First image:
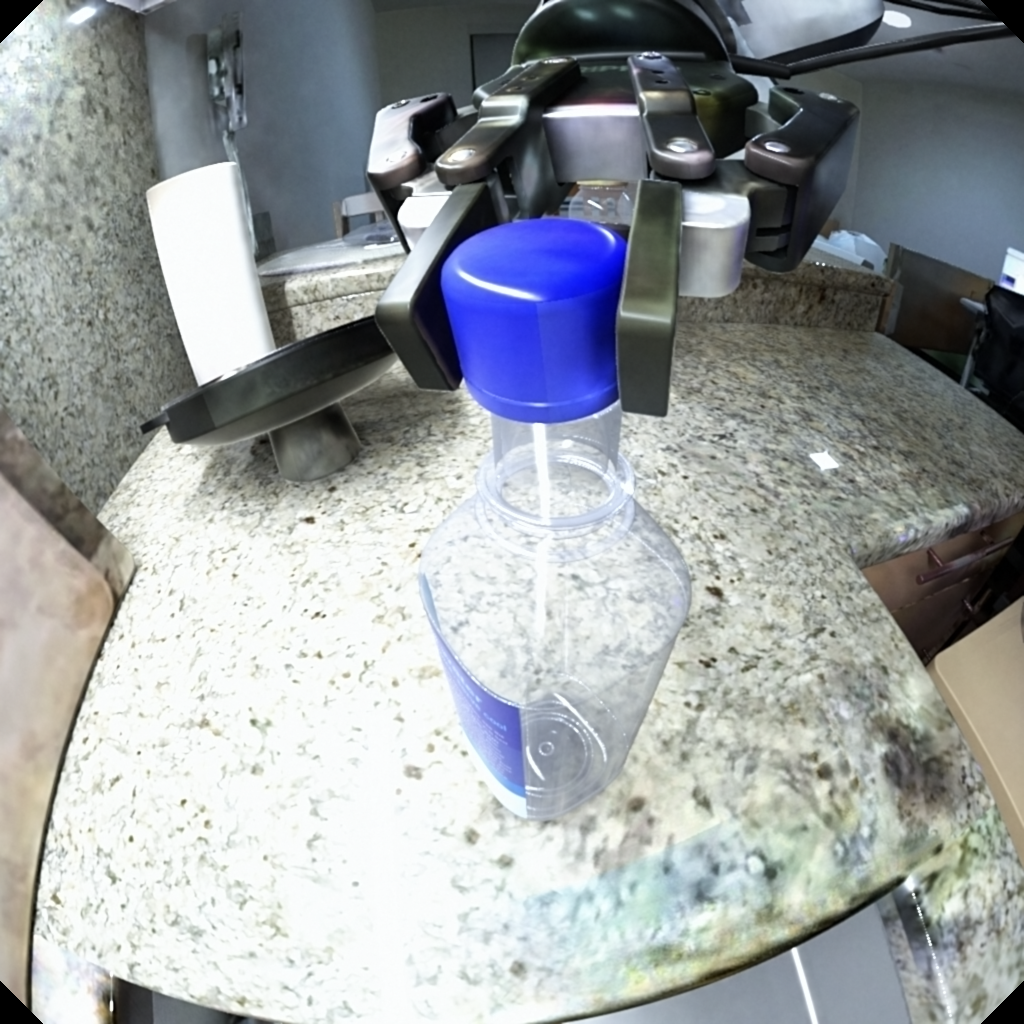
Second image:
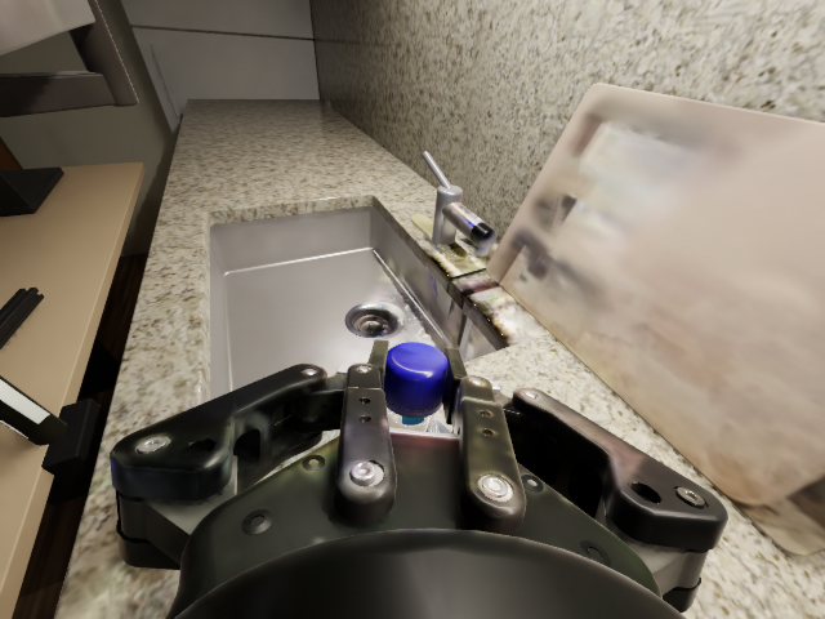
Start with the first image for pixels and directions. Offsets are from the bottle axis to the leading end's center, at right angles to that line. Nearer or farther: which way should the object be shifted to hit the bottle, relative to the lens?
Farther

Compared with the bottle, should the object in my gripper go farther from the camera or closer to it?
It should go farther from the camera.

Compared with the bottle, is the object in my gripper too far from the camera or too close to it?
It's too close to the camera.

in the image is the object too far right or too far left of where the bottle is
too far left

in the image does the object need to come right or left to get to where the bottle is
right

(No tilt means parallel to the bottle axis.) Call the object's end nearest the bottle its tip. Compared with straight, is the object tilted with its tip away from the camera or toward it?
It's tilted with its tip away from the camera.

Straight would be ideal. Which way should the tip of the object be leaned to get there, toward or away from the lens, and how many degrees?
Toward the lens, 15°

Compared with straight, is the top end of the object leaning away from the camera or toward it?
Toward

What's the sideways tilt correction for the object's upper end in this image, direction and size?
Right, 4°

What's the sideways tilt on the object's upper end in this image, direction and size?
Left, 4°

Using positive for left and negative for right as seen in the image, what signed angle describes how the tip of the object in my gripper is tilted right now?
-4°
